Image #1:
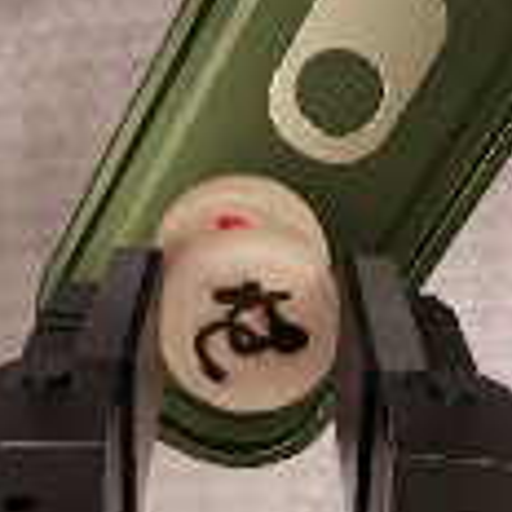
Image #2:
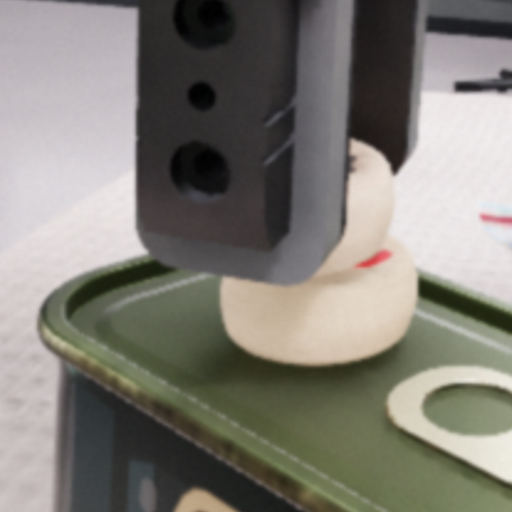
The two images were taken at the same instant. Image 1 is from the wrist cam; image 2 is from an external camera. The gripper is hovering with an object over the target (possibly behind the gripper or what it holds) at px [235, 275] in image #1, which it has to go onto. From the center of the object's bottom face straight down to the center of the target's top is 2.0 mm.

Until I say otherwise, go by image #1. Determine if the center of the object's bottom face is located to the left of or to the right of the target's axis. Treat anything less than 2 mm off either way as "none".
Right
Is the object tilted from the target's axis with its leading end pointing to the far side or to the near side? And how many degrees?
3° to the far side
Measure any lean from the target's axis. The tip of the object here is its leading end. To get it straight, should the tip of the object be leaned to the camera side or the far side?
Lean it 3° to the camera side.
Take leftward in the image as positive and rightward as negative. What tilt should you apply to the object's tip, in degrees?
-6°
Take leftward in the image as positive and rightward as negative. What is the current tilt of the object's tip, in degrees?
6°
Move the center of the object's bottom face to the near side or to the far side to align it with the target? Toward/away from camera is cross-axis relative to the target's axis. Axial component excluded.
Near side
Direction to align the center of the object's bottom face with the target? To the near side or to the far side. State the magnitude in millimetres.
3 mm to the near side
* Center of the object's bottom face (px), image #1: (249, 305)
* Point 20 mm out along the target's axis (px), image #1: (215, 336)
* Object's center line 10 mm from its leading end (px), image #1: (249, 334)
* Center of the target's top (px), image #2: (324, 250)
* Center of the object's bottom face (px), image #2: (294, 237)
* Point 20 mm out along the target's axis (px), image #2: (335, 97)
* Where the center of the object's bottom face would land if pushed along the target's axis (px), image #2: (292, 252)
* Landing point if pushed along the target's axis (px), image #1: (251, 299)
